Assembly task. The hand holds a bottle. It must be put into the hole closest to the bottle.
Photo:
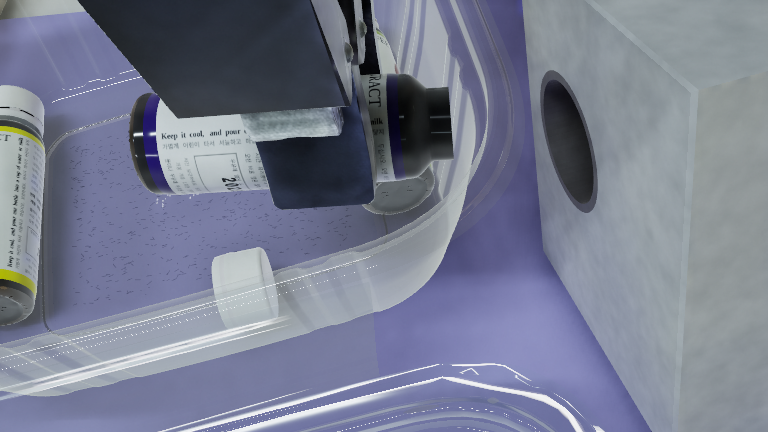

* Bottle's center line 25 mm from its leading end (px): (339, 131)
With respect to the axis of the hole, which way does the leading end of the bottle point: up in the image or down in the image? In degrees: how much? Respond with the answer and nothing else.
11.5 degrees down
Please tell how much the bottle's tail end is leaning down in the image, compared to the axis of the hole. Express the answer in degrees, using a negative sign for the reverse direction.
-11.5
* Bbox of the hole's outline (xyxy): [543, 79, 593, 203]
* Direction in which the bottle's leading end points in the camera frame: [0.99, -0.06, -0.08]
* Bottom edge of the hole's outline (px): (583, 204)
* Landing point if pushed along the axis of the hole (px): (561, 93)
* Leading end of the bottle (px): (451, 123)
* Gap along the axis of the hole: 25.3 mm
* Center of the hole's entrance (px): (567, 142)
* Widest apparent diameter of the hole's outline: 128 px
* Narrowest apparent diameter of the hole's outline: 38 px
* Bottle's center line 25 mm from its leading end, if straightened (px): (342, 153)
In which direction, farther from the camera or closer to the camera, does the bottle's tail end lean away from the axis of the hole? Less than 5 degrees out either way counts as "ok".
Farther
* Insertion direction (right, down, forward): [0.96, -0.27, 0.05]
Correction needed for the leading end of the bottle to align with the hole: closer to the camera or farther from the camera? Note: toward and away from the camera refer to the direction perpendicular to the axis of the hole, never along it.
Farther
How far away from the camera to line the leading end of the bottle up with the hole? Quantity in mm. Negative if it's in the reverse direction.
4.8
